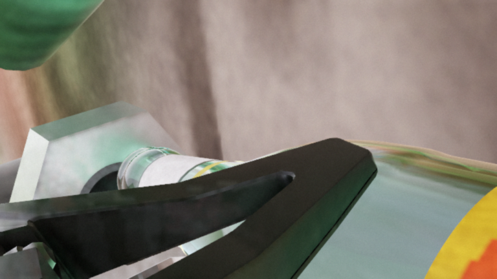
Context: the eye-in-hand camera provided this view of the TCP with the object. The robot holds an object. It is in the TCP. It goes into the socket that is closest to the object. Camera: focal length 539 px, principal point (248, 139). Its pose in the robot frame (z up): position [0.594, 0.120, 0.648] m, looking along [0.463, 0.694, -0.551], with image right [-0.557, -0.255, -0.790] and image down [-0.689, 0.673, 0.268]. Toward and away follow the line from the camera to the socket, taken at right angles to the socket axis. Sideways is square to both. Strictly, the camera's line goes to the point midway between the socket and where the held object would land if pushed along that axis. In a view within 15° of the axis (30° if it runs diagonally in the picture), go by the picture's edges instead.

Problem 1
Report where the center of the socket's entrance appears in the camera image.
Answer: (119, 204)
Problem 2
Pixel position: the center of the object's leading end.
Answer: (145, 176)
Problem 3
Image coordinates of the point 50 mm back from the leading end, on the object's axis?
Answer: (204, 205)
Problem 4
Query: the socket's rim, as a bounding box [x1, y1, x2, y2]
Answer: [84, 169, 152, 238]
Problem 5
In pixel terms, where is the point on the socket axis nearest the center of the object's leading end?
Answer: (126, 209)
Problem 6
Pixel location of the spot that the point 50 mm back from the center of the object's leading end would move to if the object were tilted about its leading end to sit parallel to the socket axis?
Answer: (211, 215)
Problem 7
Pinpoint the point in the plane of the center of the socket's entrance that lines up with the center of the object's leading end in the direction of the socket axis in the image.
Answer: (138, 172)
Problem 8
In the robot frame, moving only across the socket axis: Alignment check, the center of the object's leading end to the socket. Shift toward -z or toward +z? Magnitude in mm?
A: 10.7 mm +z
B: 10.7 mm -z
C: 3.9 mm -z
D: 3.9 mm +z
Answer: A
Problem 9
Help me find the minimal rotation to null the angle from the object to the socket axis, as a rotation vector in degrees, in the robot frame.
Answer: [1, -2, -5]
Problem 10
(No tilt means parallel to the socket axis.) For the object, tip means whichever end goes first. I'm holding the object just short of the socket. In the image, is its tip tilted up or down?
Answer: Down
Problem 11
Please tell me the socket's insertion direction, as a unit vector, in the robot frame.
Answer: [0.84, 0.54, 0.00]
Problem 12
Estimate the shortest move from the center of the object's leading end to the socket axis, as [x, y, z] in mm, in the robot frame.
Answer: [-6.0, 9.5, 10.7]
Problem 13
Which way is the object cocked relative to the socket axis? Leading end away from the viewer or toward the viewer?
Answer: away
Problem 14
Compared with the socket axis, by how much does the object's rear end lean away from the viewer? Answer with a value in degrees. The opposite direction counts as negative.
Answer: -5
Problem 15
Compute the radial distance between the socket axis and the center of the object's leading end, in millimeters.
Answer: 15.5 mm
